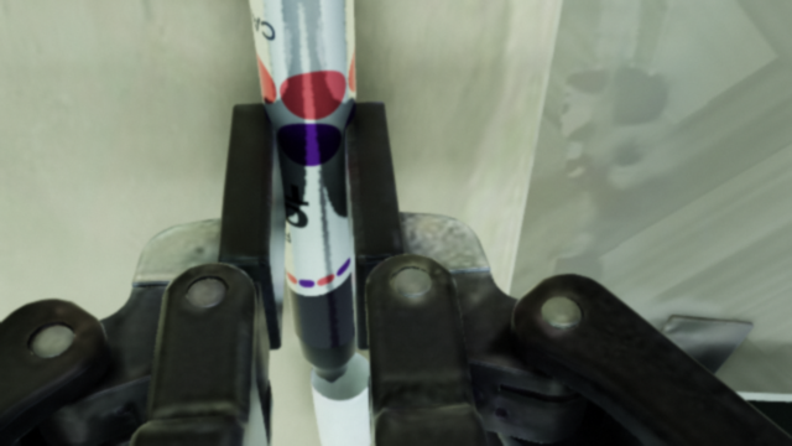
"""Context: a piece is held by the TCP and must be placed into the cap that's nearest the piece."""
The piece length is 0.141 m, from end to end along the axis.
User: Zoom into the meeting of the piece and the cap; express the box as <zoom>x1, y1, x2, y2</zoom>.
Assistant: <zoom>250, 256, 440, 446</zoom>
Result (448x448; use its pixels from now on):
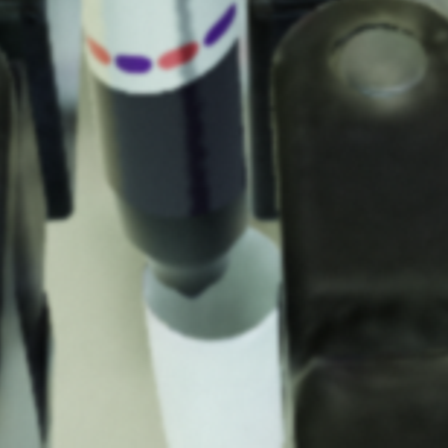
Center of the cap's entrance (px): (214, 279)
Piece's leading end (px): (192, 292)
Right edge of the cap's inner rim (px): (284, 272)
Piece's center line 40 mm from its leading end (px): (172, 31)
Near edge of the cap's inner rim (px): (220, 339)
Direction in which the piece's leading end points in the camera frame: [-0.01, 0.68, 0.73]
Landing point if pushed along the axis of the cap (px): (192, 298)

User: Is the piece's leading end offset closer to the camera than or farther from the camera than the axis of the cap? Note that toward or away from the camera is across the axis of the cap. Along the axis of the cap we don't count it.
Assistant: Closer

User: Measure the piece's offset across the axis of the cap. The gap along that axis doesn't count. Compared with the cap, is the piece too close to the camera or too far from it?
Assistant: Too close

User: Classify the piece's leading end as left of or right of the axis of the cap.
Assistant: Left

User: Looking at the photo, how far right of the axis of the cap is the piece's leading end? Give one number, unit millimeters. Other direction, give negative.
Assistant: -2

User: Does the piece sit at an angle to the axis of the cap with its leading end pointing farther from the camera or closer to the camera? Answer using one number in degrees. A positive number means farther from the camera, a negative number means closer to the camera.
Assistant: 1.4
